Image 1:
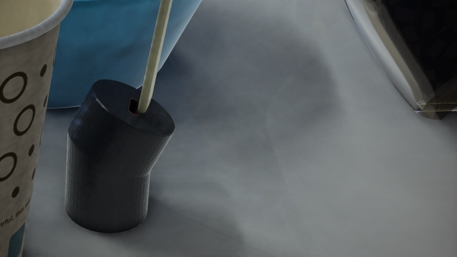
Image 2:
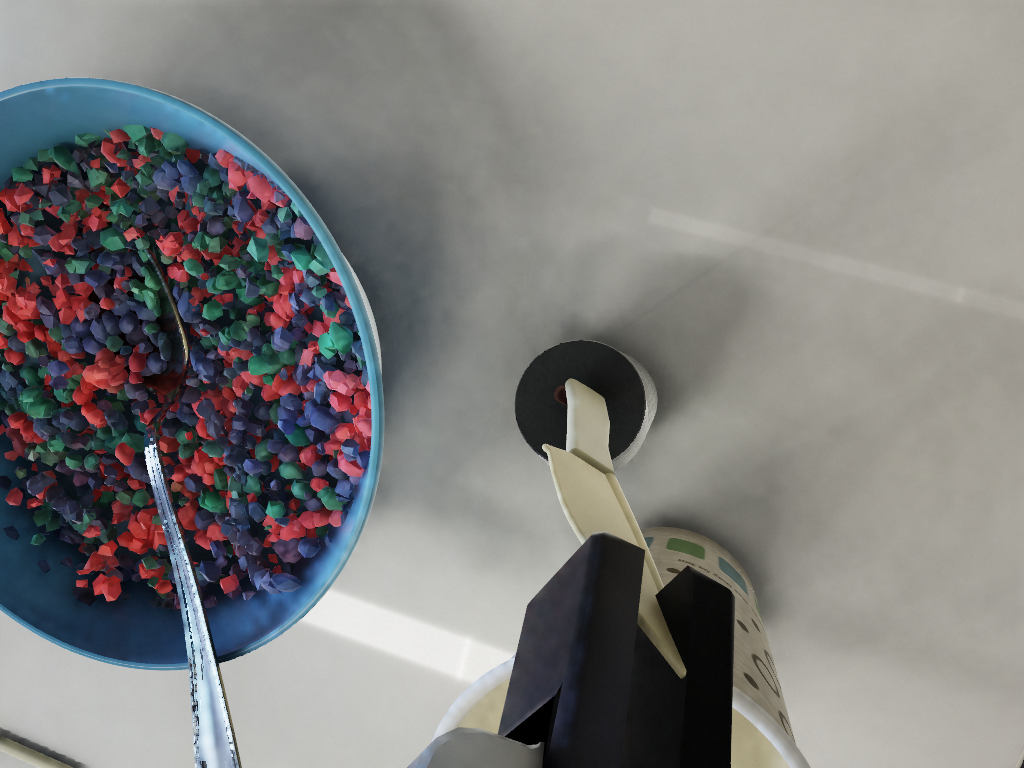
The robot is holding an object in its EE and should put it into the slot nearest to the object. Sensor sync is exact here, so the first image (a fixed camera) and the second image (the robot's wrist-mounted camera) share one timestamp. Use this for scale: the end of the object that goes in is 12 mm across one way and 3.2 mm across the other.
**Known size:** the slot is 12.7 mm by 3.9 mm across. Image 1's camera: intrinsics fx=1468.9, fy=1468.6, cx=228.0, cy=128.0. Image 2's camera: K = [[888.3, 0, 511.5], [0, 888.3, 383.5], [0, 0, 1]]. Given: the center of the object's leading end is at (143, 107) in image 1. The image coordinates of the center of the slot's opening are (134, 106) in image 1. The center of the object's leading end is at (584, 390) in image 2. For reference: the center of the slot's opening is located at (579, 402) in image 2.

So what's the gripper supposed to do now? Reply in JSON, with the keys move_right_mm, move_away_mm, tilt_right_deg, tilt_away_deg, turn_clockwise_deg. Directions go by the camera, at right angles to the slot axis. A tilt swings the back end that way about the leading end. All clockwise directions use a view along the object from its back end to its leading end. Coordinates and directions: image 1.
{"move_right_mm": -3.3, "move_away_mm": -0.3, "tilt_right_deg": 14, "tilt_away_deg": 22, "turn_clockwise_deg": -6}
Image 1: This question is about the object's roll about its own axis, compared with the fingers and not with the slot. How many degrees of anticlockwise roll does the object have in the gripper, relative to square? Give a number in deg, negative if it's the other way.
-5
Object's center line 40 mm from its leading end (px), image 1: (160, 27)
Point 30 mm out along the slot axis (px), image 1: (172, 43)
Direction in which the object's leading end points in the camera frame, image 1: [-0.19, 0.72, 0.67]
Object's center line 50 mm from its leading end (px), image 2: (596, 435)
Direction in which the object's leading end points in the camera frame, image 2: [0.03, -0.18, 0.98]
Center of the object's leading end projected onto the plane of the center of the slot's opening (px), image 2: (585, 392)
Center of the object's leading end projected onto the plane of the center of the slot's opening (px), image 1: (141, 110)
